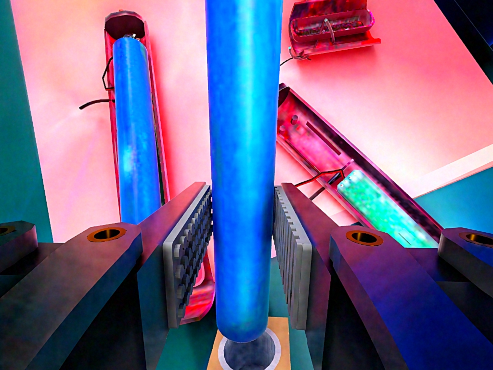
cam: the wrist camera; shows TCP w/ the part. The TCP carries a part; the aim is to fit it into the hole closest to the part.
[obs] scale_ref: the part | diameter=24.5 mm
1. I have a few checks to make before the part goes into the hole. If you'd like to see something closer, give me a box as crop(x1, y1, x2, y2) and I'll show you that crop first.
crop(80, 90, 360, 370)
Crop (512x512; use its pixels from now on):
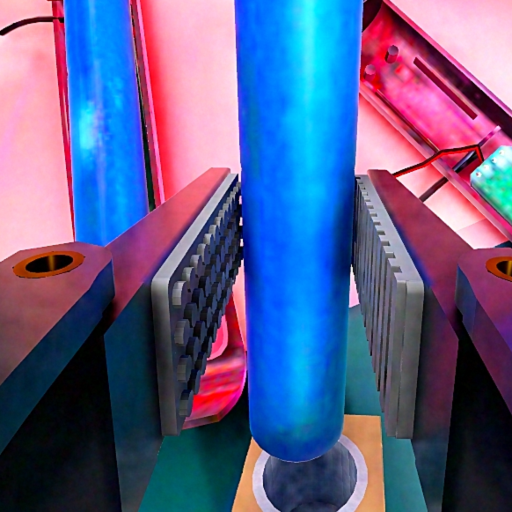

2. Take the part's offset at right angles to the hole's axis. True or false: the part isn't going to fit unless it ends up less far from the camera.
True

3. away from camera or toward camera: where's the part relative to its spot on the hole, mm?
away from camera, 0.8 mm

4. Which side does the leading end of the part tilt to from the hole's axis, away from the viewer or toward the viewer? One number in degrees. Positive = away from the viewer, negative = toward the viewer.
3

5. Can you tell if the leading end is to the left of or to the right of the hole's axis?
left

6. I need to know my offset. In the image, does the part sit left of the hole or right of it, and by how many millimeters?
Left of it, 2.4 mm

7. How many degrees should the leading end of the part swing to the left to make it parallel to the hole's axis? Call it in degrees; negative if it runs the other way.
-4

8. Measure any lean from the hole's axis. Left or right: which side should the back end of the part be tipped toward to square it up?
Left

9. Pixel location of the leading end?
(296, 424)

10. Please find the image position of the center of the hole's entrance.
(309, 472)

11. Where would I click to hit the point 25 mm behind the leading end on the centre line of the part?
(297, 345)

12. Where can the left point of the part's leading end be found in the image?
(251, 427)

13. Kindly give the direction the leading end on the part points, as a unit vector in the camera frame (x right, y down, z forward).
[-0.01, 0.95, 0.31]

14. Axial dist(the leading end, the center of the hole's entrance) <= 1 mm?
no

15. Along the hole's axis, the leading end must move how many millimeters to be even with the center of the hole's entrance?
15.6 mm

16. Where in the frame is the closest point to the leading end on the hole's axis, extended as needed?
(305, 425)

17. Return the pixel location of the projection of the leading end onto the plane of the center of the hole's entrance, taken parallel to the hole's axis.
(300, 471)

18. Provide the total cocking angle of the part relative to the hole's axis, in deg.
5
